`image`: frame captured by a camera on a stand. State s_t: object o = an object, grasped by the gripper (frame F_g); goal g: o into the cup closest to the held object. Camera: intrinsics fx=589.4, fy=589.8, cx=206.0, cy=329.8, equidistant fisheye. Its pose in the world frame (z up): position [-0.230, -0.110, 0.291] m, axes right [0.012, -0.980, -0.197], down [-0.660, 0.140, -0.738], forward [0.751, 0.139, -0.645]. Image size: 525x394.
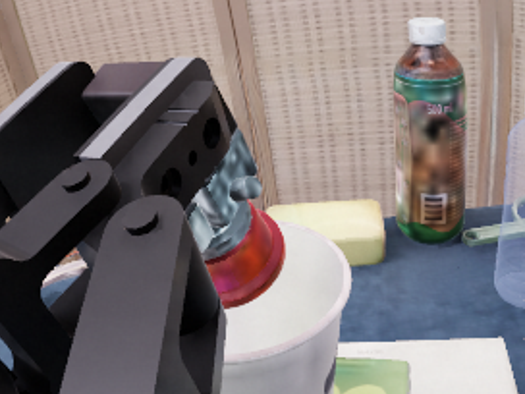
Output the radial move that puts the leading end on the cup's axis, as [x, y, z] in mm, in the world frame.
[-0.8, -0.7, 0.0]
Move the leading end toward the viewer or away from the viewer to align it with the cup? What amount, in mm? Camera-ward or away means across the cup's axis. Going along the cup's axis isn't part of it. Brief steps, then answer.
Leading end at [231, 262], cup at [237, 280]
Gap along the axis ≈ 7.0 mm
Pushed straight in, it lands at [235, 279]
Its miss has a component of 1.5 px away from the viewer
Scale that way ≈ 1.81 px/mm
Offset = 1.5 / 1.81 = 0.8 mm
Final answer: 0.8 mm toward
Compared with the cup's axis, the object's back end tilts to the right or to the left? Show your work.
Leading end at [231, 262]
50 mm back along its center line: [169, 155]
If it were straight, that would be at [199, 116]
The difference has a component of 35.9 px to the left
At about 3.76 px/mm, that's 35.9 / 3.76 = 9.5 mm
Its back end leans asin(9.5 / 50) = 11° that way, so its leading end points to the right
Final answer: left
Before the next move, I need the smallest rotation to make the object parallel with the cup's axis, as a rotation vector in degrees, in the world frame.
[9, 18, 0]
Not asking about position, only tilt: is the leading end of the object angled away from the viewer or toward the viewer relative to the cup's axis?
away
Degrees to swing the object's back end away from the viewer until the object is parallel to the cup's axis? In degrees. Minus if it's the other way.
+18
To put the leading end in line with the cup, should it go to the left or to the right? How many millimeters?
0.7 mm right
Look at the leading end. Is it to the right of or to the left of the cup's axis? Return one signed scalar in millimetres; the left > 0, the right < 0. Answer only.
+0.7
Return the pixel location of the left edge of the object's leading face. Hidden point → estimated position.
[178, 280]
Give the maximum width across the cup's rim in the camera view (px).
210
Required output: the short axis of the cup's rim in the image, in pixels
126
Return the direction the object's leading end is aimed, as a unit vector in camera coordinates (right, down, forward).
[0.35, 0.46, 0.82]
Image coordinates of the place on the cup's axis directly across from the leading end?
[233, 263]
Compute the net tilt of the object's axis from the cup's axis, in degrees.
21
